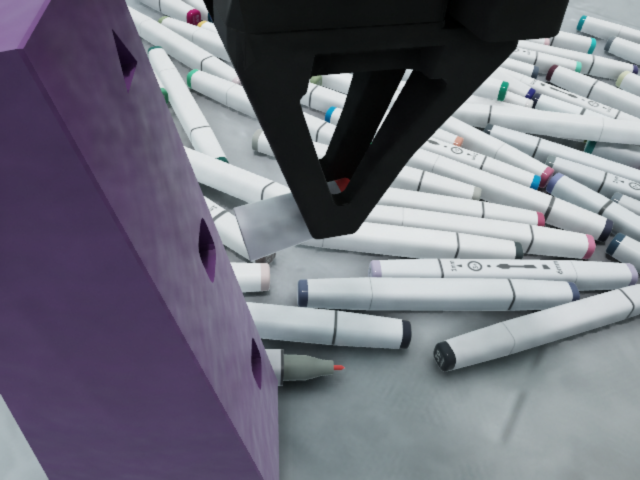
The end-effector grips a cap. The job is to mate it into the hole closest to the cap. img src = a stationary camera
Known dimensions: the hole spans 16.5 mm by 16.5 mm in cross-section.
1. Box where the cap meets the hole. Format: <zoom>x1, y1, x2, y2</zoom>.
<zoom>110, 140, 290, 320</zoom>
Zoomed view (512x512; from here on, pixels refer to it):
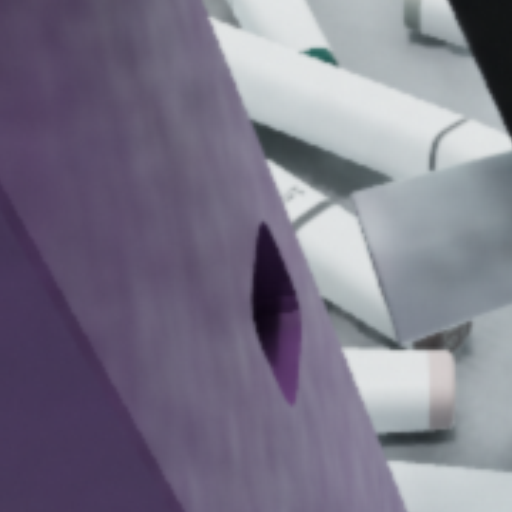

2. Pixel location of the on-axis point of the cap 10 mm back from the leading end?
(462, 242)

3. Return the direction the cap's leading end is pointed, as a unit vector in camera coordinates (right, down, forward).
[-0.94, 0.31, -0.14]

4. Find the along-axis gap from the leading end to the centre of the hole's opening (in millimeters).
10 mm

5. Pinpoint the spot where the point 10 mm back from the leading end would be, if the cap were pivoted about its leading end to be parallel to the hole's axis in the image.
(465, 255)

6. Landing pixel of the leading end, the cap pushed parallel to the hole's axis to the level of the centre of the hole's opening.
(281, 285)

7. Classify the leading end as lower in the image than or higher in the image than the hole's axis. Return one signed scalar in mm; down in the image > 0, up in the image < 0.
-3

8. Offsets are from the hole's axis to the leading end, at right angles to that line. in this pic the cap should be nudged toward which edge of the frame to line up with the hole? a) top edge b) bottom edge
b

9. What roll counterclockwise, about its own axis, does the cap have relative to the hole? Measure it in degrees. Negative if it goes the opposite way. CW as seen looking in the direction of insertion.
5

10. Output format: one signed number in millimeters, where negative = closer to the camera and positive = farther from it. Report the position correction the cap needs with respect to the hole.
-3

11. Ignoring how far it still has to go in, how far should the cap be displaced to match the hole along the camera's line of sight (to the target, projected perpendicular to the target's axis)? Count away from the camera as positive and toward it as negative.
-3 mm

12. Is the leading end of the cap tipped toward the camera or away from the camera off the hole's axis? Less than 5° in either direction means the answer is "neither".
toward

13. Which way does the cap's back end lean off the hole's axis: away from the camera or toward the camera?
away
